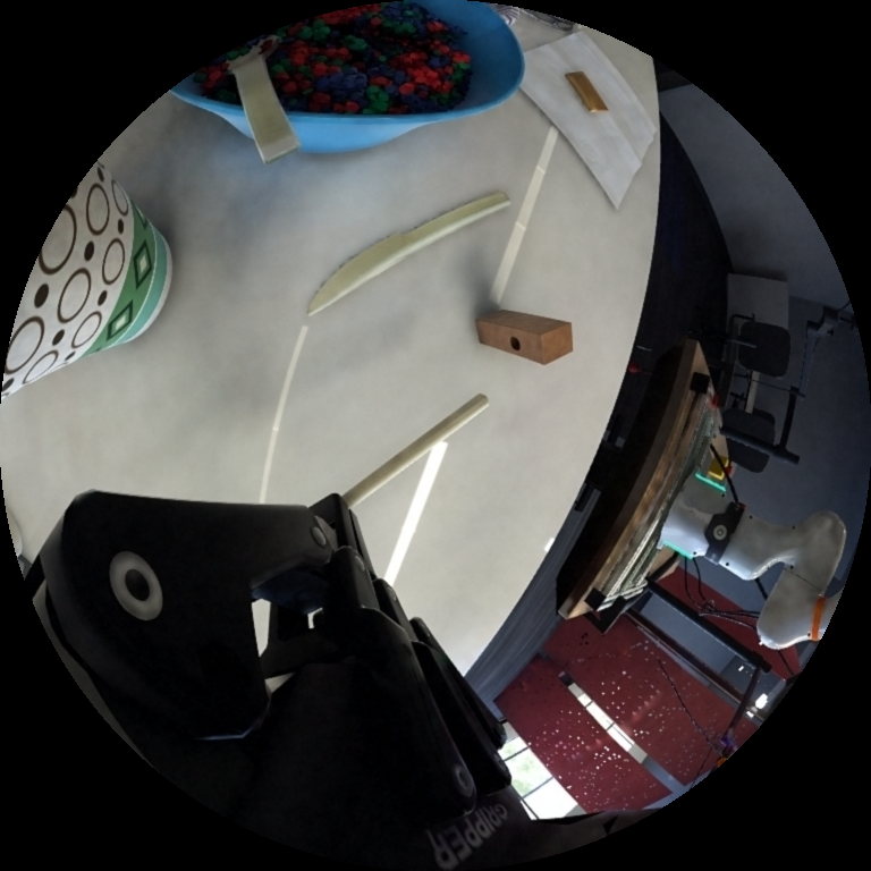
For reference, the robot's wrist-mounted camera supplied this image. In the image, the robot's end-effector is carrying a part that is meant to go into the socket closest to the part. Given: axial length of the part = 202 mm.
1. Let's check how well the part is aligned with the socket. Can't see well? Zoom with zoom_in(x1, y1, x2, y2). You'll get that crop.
zoom_in(410, 290, 590, 470)
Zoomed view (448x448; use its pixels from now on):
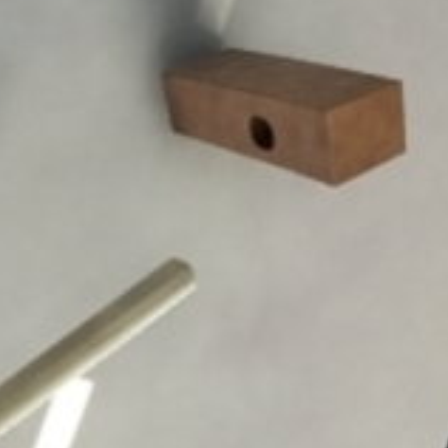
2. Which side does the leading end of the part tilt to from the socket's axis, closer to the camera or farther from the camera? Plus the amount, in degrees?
Farther, 4°
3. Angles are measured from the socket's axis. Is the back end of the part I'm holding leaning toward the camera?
Yes.
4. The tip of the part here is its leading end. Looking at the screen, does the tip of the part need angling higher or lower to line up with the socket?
Lower
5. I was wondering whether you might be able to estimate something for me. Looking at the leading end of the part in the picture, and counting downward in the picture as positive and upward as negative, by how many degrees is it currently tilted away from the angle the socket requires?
-8°
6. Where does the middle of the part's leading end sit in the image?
(185, 271)
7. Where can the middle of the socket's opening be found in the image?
(261, 133)
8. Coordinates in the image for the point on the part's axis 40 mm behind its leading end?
(17, 398)
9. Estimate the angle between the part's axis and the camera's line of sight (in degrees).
60°
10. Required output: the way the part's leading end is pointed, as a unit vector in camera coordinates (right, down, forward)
[0.75, -0.57, 0.32]
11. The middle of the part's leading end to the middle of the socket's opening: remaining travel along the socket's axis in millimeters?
32 mm
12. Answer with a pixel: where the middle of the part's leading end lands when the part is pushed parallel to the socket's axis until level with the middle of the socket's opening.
(307, 207)
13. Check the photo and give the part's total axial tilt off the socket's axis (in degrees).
9°
